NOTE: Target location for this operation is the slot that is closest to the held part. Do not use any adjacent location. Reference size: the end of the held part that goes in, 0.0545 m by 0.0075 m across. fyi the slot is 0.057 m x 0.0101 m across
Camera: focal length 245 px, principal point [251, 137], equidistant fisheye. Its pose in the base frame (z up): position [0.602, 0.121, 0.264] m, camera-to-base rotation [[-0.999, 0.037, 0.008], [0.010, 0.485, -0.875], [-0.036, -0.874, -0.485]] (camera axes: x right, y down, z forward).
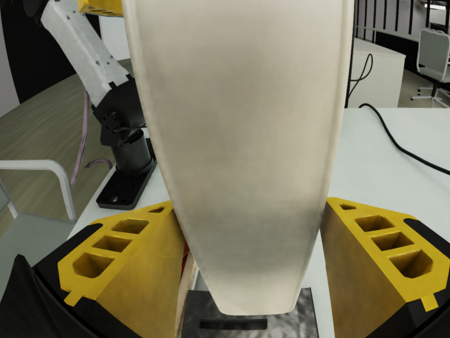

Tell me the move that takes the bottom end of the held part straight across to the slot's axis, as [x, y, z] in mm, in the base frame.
[20.4, 6.0, 0.0]

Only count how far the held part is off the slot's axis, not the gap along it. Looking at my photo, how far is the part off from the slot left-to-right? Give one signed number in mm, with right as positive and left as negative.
+21.1 mm

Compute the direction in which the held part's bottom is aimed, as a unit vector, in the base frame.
[0.00, -0.06, -1.00]

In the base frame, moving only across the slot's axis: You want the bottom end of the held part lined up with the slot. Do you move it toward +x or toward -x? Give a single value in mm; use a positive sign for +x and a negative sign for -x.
20.4

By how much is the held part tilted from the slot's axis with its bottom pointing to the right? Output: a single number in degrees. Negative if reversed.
1

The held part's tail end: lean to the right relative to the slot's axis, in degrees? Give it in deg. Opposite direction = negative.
-1

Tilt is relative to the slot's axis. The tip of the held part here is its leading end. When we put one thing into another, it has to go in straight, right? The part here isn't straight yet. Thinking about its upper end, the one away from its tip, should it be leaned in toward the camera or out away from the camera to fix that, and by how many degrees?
Out away from the camera, 3 degrees.

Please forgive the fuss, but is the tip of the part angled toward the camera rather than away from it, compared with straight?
No

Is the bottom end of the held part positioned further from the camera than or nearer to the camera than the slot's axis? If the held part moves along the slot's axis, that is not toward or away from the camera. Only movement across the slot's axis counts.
further

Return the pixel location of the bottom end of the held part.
[256, 311]

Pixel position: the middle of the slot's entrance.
[231, 324]

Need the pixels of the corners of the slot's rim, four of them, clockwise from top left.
[197, 317], [267, 318], [267, 329], [196, 328]

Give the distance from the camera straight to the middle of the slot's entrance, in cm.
21.6 cm

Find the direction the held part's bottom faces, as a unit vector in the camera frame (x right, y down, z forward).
[0.04, 0.84, 0.54]

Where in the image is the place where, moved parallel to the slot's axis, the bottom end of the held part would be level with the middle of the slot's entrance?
[257, 317]

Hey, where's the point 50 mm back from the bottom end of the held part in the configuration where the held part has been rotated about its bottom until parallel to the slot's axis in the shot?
[255, 283]

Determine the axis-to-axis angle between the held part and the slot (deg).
3°
